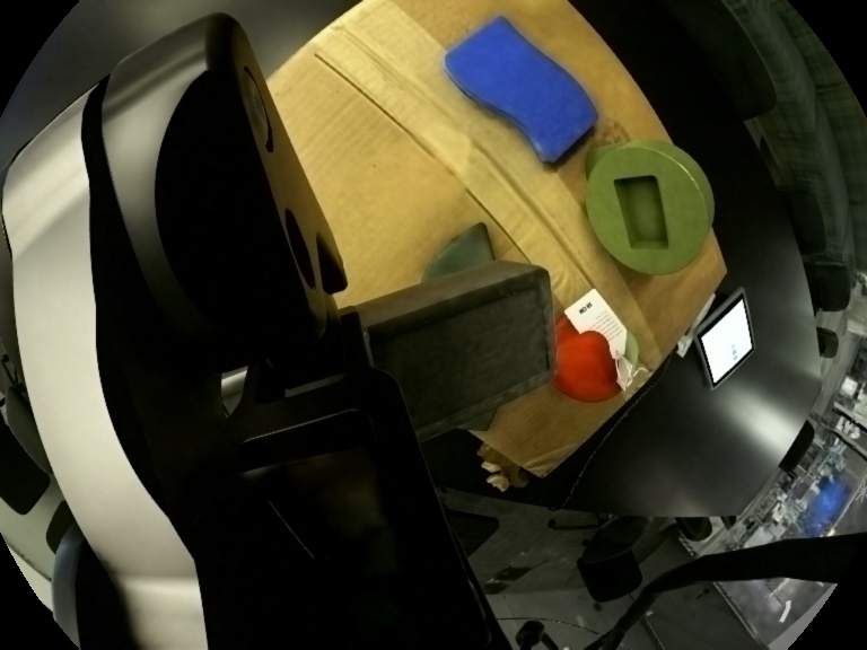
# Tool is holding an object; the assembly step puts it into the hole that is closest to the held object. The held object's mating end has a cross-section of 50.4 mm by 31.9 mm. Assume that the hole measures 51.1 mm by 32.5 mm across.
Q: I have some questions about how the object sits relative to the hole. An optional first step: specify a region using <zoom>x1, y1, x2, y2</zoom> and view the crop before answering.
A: <zoom>300, 130, 690, 520</zoom>
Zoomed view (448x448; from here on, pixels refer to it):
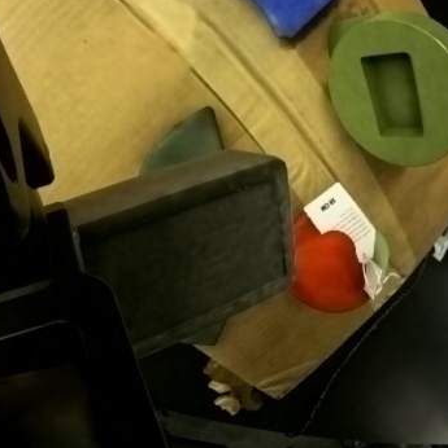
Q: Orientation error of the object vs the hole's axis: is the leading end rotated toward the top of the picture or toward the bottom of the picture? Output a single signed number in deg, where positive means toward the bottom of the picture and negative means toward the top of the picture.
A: 2
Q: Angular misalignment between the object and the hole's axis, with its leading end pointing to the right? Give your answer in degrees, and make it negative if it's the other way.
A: 16
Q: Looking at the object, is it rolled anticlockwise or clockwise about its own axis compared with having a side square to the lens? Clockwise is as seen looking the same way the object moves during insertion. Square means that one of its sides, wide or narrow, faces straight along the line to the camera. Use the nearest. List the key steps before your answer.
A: Across its leading end, its midline runs from (260, 152) to (276, 269)
Square to the camera, that would run from (244, 156) to (292, 273)
So it's rolled about 27° clockwise
=> Clockwise
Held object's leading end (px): (269, 214)
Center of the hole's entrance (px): (394, 96)
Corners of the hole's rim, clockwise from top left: (359, 57), (409, 51), (426, 137), (379, 136)
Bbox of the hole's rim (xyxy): [359, 51, 426, 137]
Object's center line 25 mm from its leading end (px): (212, 238)
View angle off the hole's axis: 29°
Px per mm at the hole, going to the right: 1.7
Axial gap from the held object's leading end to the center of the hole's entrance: 124.2 mm
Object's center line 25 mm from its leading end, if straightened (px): (224, 254)
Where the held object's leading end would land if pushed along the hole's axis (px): (391, 98)
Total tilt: 16°
